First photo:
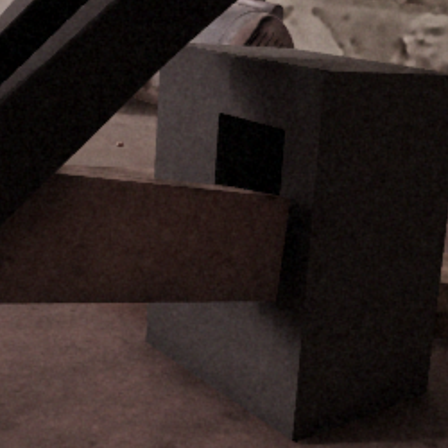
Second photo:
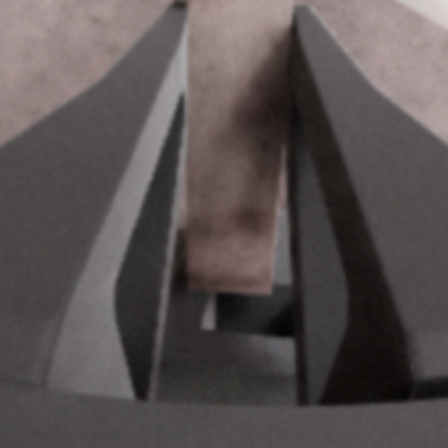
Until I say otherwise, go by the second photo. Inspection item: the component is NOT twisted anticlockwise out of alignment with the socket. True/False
False
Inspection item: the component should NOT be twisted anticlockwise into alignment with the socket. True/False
True
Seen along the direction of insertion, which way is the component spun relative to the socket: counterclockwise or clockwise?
It's spun counterclockwise.
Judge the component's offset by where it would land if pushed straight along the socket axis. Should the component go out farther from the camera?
No
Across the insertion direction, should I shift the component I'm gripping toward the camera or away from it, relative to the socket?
I should shift it toward the camera.
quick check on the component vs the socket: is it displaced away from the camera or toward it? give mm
away from the camera, 10.0 mm
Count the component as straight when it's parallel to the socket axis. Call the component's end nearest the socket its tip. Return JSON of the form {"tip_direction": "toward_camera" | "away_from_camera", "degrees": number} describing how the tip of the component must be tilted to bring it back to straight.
{"tip_direction": "toward_camera", "degrees": 9.3}
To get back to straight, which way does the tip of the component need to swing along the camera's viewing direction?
Toward the camera
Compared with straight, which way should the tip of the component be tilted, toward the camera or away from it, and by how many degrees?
Toward the camera, 9.3°
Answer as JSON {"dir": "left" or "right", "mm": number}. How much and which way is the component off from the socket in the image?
{"dir": "left", "mm": 4.9}
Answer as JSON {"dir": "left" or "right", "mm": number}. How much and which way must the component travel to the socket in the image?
{"dir": "right", "mm": 4.9}
